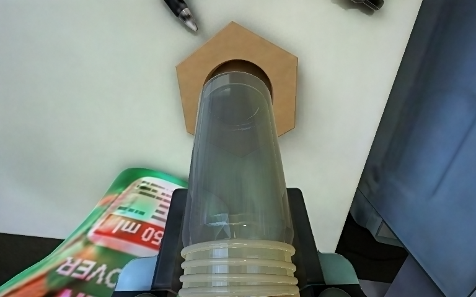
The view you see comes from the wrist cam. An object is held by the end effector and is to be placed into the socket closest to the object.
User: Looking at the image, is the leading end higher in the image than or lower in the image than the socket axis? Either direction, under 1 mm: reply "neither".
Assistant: neither

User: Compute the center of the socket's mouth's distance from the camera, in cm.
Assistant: 15.3 cm

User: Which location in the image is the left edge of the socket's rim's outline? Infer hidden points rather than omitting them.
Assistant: (201, 97)

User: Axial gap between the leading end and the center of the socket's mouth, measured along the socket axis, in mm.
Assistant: Can't tell exactly when looking along the axis: probably 1 to 17 mm. A side view would settle it.

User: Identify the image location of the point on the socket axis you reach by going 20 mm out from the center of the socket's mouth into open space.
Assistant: (234, 103)

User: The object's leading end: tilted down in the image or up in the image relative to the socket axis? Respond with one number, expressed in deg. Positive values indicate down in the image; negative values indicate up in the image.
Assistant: -31.8

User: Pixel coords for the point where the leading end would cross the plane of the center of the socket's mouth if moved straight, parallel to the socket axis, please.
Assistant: (236, 97)

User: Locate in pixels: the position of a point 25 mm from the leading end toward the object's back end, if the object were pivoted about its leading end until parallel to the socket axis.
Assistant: (230, 108)

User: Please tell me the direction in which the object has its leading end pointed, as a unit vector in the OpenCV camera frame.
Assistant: [-0.02, -0.82, 0.58]

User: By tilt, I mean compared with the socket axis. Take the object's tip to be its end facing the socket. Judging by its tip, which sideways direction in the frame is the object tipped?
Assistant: Left

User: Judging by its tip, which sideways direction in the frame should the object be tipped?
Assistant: Right

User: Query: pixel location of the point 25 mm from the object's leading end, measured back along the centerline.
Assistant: (235, 128)

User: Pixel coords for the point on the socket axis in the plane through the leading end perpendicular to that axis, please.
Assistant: (235, 101)

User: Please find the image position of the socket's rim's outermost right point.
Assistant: (273, 98)

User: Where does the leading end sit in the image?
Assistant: (235, 100)

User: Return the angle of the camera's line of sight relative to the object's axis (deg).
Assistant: 41.5

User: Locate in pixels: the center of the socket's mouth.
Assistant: (237, 98)
